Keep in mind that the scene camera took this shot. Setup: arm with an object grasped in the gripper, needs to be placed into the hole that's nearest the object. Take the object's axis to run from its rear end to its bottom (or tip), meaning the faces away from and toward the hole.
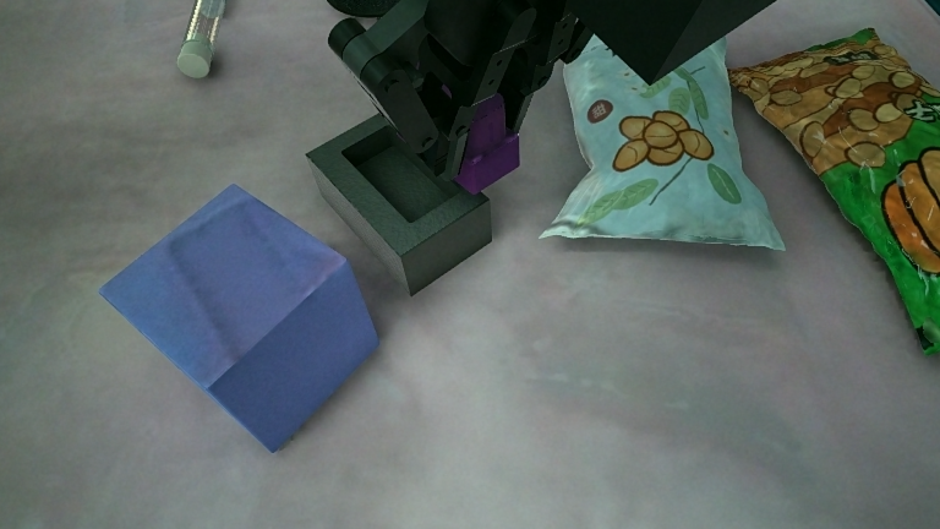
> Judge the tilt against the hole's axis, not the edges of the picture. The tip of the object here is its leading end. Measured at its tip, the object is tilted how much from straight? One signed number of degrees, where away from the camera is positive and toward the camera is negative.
-5°

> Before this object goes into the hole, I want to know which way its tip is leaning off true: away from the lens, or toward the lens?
Toward the lens

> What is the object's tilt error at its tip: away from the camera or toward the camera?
The tip is off by 5° toward the camera.

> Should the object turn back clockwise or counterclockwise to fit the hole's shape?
clockwise

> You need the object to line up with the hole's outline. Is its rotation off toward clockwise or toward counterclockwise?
It's off toward counterclockwise.

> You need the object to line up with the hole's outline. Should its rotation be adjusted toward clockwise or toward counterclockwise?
It should be adjusted toward clockwise.

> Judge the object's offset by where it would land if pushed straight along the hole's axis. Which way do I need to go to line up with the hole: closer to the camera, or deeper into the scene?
Closer to the camera.

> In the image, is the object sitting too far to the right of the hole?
Yes
